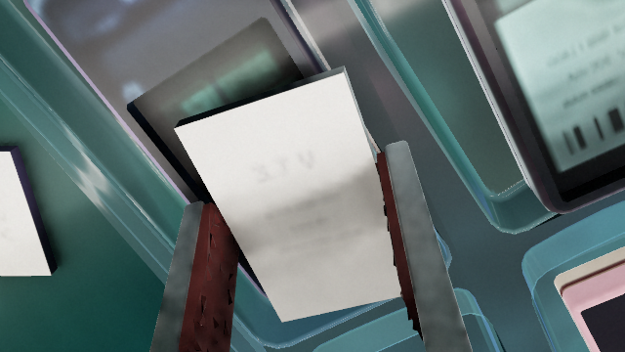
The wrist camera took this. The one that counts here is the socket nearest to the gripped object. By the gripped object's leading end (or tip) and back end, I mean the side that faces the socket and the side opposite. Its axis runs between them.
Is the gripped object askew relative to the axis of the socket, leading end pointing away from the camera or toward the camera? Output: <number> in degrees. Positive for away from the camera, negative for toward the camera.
-5
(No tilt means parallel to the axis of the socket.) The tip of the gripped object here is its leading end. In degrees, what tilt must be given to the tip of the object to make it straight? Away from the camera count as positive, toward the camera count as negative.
+5°
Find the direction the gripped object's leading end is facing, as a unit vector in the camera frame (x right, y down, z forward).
[0.06, -0.52, 0.85]
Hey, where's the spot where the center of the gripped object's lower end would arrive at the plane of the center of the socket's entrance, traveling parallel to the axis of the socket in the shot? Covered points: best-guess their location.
[310, 195]
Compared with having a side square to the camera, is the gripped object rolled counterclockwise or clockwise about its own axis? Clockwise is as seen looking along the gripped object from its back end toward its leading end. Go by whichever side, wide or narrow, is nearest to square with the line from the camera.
counterclockwise
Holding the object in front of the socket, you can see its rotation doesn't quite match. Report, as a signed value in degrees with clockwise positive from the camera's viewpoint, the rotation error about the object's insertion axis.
+12 degrees
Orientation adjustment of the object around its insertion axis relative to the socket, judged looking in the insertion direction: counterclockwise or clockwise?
counterclockwise
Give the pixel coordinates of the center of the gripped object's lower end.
[309, 207]
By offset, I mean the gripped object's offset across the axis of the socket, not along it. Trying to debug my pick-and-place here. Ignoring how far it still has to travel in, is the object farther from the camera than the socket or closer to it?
Farther
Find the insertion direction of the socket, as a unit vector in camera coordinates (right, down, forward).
[0.04, -0.45, 0.89]
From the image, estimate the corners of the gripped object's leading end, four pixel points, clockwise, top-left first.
[178, 120], [344, 64], [418, 281], [283, 311]
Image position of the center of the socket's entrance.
[269, 172]
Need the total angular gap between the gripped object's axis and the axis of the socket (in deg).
5°
